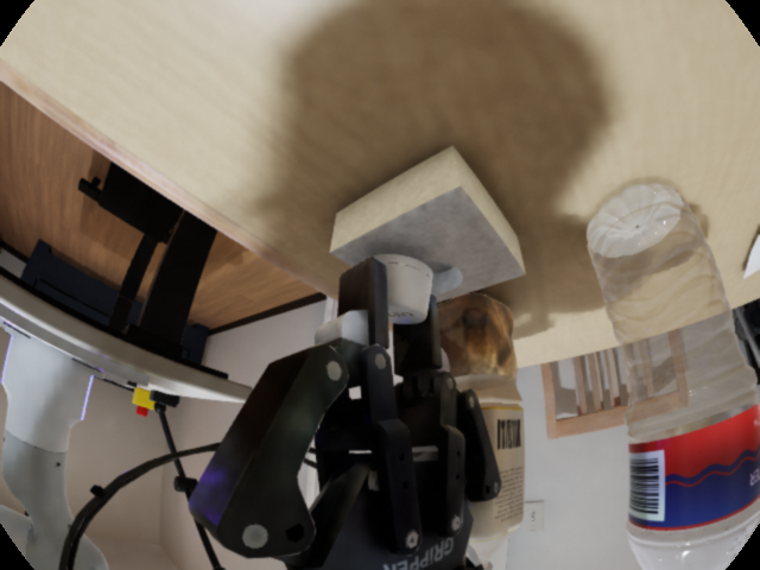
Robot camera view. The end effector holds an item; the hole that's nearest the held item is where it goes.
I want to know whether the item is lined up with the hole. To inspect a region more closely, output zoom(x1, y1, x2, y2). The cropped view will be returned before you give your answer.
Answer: zoom(280, 140, 540, 400)
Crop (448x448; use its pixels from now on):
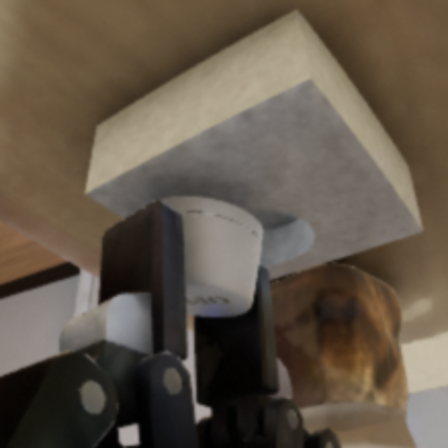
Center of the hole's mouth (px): (258, 240)
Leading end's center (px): (203, 224)
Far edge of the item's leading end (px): (207, 247)
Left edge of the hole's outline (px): (202, 240)
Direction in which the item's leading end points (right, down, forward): [0.17, -0.91, 0.37]
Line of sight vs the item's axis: 65.0°
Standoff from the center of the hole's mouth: 2.9 mm
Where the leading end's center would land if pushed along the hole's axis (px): (204, 215)
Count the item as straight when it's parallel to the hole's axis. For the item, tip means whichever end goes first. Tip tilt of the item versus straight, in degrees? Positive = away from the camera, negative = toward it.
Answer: -6.4°
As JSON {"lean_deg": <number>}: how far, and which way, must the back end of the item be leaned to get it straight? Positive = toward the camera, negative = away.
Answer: {"lean_deg": 6.4}
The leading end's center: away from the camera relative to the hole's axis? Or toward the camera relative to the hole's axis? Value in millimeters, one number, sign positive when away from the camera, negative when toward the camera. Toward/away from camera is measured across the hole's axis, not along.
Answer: -13.5
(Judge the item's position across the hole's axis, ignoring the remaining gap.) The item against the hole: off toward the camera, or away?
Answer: toward the camera
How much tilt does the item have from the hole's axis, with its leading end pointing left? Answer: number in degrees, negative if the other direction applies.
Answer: -7.6
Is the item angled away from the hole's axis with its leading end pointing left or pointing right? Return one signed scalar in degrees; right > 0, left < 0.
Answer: 7.6
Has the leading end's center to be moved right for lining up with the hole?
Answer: Yes
